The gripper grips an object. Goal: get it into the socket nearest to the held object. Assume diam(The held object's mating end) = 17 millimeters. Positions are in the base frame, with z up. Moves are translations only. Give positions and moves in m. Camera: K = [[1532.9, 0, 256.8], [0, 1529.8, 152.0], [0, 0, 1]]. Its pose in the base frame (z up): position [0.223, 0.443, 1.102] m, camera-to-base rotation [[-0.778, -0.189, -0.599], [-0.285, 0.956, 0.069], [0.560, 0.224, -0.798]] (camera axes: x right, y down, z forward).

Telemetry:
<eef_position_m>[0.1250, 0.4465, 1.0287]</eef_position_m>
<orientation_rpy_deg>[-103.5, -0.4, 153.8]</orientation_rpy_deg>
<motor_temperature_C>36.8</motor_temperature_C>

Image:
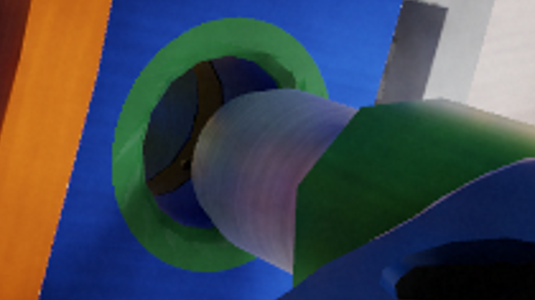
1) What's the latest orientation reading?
[-103.5, -0.4, 153.8]
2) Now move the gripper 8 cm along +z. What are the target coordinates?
[0.1250, 0.4465, 1.1087]
